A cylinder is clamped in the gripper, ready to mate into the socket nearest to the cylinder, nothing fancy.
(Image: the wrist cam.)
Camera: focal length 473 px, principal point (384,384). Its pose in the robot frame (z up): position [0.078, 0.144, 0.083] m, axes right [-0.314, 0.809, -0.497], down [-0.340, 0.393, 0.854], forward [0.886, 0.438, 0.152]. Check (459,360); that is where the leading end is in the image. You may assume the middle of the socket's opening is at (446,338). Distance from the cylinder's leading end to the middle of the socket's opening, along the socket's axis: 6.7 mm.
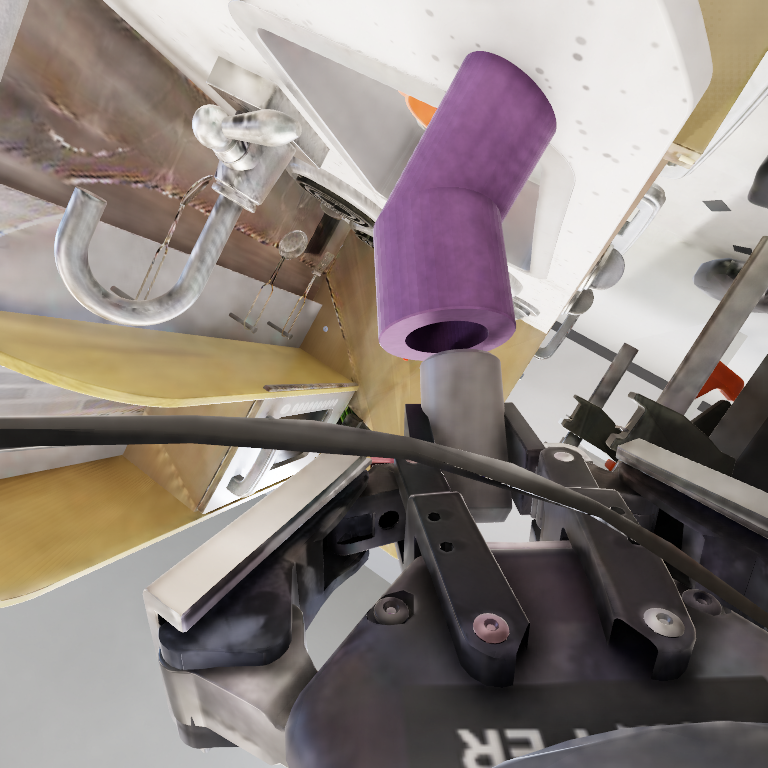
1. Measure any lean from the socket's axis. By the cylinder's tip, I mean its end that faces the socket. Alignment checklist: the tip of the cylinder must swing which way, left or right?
left
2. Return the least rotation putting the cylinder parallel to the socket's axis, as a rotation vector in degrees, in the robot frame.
[-1, -2, 0]
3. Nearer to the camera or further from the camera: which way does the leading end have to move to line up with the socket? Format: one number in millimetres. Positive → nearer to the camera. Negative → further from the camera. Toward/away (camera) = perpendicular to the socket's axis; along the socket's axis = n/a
+4.8
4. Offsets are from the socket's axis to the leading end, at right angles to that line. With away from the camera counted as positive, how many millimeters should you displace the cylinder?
-4.8 mm
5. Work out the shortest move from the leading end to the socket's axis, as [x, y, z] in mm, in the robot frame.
[-1.8, -5.7, 0.7]
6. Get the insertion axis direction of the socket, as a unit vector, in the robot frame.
[0.60, -0.29, -0.75]
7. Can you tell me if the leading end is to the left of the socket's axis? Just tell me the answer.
no
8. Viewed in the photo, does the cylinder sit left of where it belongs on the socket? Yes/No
No
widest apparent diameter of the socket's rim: 84 px
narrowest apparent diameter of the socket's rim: 31 px
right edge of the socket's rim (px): (488,333)
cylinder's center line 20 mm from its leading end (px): (462,416)
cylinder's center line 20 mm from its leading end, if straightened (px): (465,416)
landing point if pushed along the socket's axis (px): (457,342)
